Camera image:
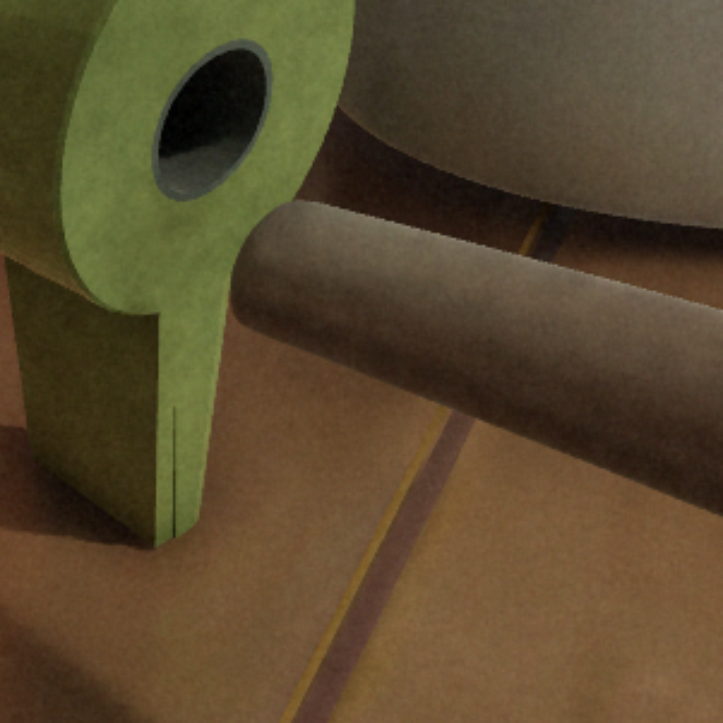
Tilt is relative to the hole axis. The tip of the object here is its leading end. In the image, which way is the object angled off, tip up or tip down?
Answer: Tip down

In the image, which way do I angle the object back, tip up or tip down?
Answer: Tip up

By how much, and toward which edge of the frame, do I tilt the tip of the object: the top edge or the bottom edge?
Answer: 3.4° toward the top edge

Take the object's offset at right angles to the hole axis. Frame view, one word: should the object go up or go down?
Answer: up

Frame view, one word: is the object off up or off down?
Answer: down

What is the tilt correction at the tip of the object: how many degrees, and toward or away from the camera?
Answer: 2.4° away from the camera

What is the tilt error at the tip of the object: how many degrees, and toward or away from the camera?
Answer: 2.4° toward the camera
